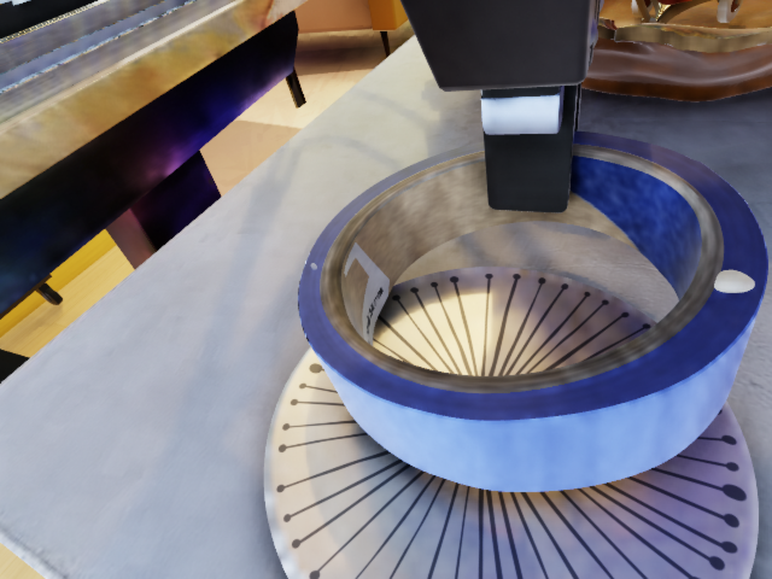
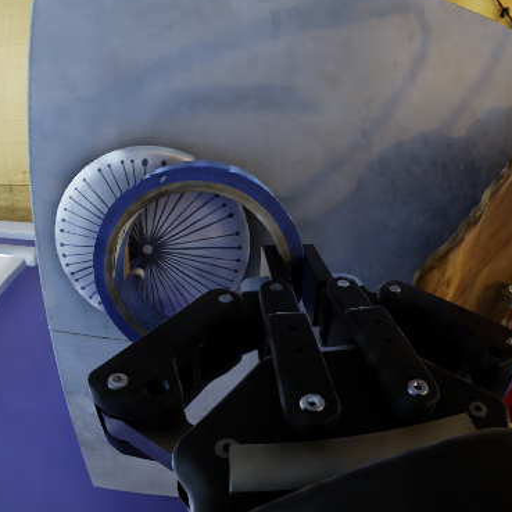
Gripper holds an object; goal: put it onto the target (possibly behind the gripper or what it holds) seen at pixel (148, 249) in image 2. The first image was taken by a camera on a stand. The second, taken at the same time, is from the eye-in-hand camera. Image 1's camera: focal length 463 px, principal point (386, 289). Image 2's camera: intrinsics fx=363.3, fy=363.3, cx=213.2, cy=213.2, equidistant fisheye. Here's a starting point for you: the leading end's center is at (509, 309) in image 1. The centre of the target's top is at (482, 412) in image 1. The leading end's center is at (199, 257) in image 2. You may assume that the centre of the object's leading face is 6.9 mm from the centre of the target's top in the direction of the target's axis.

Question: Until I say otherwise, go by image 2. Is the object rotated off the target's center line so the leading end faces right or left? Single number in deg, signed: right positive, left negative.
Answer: 2.1

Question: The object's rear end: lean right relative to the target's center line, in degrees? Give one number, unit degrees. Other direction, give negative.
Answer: -2.1

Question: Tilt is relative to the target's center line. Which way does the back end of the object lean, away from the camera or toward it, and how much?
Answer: Toward the camera, 5.8 degrees.

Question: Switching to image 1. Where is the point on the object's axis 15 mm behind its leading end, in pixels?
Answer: (503, 265)

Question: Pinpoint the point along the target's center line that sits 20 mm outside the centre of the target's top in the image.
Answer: (480, 358)

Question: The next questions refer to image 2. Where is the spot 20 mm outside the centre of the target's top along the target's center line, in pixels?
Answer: (141, 268)

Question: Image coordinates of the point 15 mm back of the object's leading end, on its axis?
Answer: (198, 268)

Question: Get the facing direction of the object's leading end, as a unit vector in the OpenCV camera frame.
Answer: [0.00, -0.24, 0.97]

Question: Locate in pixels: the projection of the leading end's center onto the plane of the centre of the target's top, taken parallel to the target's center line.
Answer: (200, 251)

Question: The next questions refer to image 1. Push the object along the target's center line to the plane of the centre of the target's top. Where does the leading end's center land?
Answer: (509, 327)
